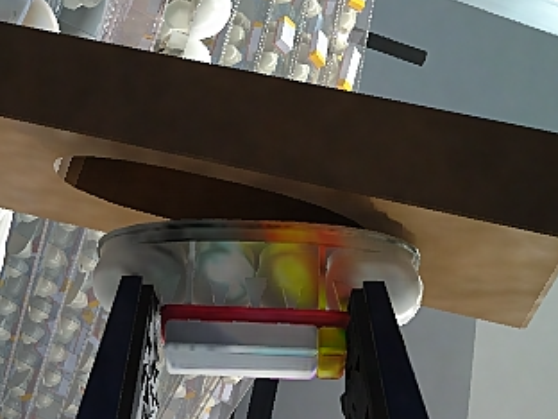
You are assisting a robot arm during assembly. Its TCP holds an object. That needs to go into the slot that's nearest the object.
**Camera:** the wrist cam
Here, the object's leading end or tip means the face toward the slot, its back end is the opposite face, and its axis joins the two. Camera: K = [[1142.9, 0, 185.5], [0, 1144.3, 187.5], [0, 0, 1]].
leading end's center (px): [257, 254]
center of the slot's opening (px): [207, 203]
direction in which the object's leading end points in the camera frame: [0.07, -0.78, 0.62]
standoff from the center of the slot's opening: 8.9 mm
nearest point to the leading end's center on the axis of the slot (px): [195, 245]
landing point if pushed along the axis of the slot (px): [268, 211]

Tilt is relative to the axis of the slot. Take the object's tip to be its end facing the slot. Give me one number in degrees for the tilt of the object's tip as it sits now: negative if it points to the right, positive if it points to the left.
+10°

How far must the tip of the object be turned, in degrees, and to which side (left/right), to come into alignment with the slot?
10 degrees, right

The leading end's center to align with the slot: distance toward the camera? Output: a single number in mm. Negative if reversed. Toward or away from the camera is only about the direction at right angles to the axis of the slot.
-4.0

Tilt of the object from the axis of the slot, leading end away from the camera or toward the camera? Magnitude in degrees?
away, 14°

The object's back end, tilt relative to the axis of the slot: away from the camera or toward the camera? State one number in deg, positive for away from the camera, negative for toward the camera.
-14
